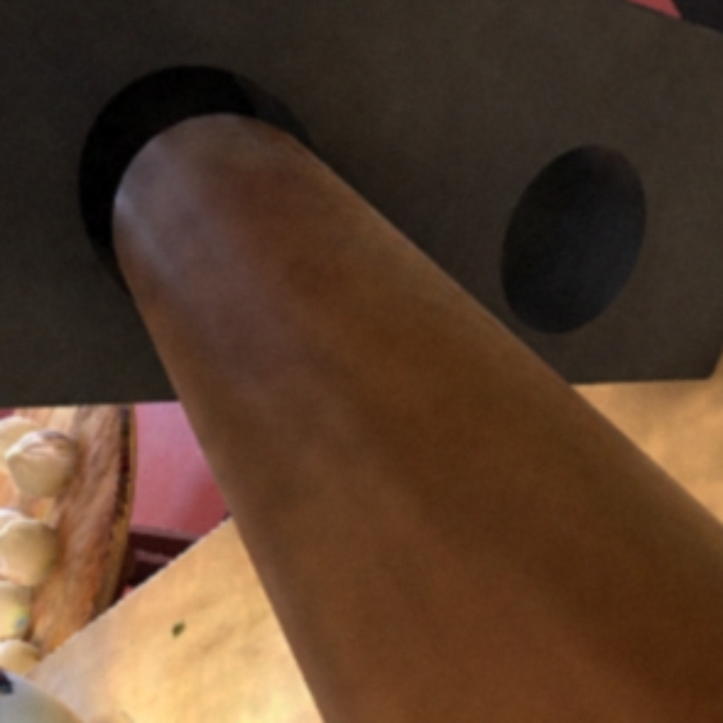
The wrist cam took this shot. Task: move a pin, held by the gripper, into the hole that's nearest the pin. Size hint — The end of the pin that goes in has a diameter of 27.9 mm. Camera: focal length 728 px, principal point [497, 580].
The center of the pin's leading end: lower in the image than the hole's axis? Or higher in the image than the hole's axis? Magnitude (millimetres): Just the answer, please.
2.4 mm lower
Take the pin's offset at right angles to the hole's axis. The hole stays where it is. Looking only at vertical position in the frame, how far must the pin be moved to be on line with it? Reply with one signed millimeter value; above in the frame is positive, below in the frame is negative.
+2.4 mm
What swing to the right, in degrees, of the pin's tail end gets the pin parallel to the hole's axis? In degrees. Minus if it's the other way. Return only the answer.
+3
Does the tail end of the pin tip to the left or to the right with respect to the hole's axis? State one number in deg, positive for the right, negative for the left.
-3
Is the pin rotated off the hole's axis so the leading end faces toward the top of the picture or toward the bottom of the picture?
Up
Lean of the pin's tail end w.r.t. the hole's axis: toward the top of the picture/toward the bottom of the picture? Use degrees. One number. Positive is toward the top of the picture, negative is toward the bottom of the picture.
-3
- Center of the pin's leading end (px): [235, 239]
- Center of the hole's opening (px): [216, 212]
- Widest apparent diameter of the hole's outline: 274 px
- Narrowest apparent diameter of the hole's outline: 243 px
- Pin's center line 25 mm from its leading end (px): [301, 331]
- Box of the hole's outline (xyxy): [77, 65, 330, 331]
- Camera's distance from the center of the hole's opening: 10.7 cm
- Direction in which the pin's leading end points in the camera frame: [-0.49, -0.65, 0.58]
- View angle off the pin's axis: 24 deg
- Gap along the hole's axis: 3.3 mm
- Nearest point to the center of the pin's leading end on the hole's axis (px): [224, 220]
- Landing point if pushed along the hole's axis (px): [227, 231]
